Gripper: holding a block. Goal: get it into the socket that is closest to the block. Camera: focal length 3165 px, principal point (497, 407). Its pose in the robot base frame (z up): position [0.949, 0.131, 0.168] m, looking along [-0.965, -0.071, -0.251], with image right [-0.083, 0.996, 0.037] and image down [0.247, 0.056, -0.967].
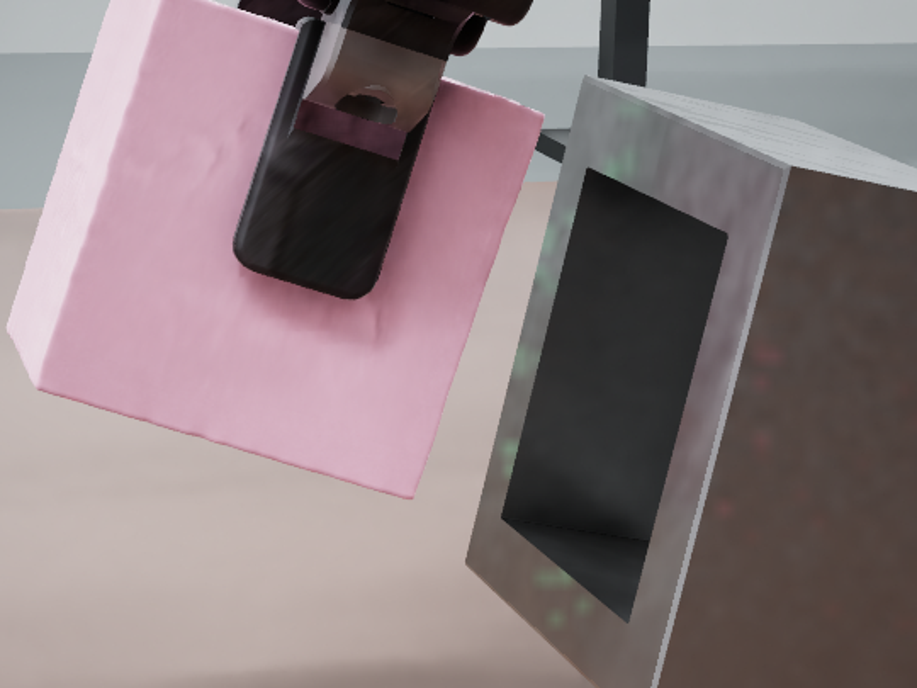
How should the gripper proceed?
Tilt the block's back end 7° toward the bottom of the picture and 6° toward the viewer, pivoting on its leading end. Roll it 2° clockwise, as seen from its back end. Shift the block 11.5 mm toward the bottom of the picture and 2.8 mm away from the viewer. Then push it straight in.
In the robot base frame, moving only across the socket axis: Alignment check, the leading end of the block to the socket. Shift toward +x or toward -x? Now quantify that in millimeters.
0.2 mm +x
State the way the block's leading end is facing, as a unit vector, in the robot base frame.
[-0.26, 0.91, -0.30]
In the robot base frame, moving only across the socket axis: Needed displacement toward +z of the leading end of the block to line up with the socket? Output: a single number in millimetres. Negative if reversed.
-11.6
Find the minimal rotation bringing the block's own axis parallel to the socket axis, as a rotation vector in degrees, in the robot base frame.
[5, 4, 7]
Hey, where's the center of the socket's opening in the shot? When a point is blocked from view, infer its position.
(607, 385)
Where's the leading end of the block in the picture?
(444, 283)
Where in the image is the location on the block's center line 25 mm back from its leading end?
(296, 237)
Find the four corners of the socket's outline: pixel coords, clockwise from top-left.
(587, 162), (728, 234), (628, 628), (500, 517)
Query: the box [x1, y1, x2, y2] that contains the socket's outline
[500, 162, 728, 628]
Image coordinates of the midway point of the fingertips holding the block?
(256, 256)
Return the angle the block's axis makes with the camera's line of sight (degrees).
76
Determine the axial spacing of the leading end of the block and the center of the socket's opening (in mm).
32.1
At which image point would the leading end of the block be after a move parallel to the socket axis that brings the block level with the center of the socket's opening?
(626, 317)
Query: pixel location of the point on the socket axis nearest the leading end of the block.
(425, 353)
